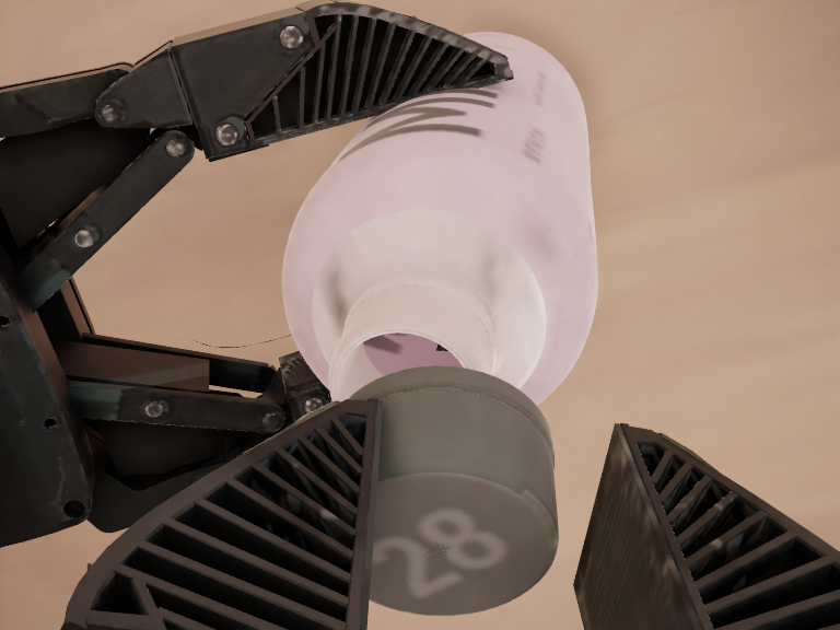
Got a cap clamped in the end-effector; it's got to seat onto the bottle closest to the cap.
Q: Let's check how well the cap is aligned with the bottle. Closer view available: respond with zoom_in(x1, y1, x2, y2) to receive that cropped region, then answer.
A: zoom_in(320, 200, 750, 630)
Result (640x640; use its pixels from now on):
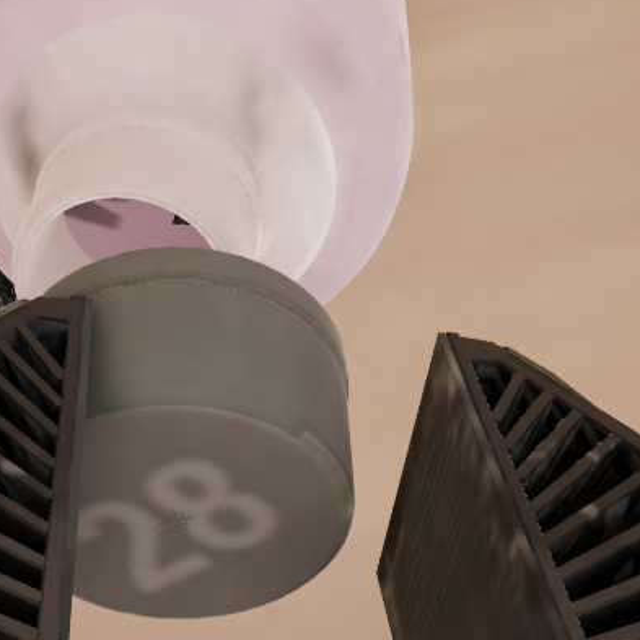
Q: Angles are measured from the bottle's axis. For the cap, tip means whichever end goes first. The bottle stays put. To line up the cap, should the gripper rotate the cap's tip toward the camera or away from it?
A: Rotate the tip 10° away from the camera.
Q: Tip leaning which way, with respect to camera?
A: Toward the camera.
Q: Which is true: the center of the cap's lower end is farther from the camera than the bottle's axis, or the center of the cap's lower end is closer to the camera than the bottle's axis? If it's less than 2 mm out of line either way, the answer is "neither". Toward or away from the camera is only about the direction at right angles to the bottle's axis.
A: closer
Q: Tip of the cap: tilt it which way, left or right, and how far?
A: 9° to the right
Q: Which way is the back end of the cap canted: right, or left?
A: It's canted right.
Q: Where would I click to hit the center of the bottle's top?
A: (124, 289)
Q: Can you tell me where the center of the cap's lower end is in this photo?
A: (177, 368)
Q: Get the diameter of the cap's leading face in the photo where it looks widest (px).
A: 334 px
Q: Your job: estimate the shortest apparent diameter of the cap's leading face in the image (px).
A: 233 px
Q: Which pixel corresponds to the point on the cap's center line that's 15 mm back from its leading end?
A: (175, 500)
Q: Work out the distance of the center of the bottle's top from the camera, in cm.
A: 14.0 cm
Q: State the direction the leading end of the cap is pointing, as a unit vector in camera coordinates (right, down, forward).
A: [0.03, -0.61, 0.79]
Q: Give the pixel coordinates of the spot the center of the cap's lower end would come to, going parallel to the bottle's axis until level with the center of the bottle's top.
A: (199, 272)
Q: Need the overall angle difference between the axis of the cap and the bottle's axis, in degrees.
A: 13°
